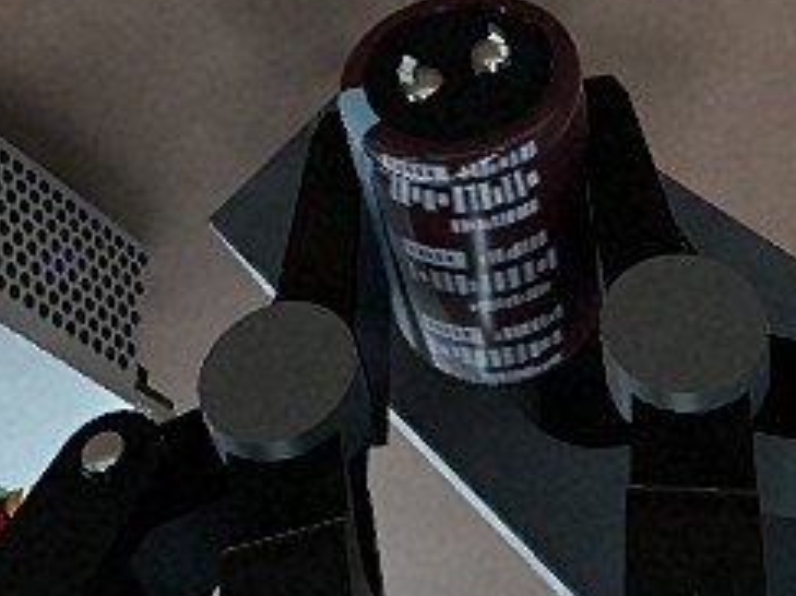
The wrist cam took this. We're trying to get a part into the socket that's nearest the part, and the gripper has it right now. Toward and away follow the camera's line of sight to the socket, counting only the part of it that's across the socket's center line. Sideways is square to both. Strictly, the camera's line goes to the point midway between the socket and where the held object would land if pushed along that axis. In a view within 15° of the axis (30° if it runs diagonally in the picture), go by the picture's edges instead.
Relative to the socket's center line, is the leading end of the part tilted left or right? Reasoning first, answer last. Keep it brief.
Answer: Leading end at (500, 290)
50 mm back along its center line: (453, 45)
If it were straight, that would be at (384, 95)
The difference has a component of 84.4 px right
At about 7.99 px/mm, that's 84.4 / 7.99 = 10.6 mm
Its back end leans asin(10.6 / 50) = 12° that way, so its leading end points left
Final answer: Left
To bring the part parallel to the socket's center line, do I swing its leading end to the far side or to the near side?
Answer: Far side
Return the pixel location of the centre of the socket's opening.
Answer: (604, 329)
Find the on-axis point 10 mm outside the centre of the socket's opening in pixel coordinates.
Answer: (589, 300)
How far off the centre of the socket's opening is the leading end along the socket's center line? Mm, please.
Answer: 20.7 mm
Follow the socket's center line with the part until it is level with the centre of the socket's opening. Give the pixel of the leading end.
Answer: (537, 352)
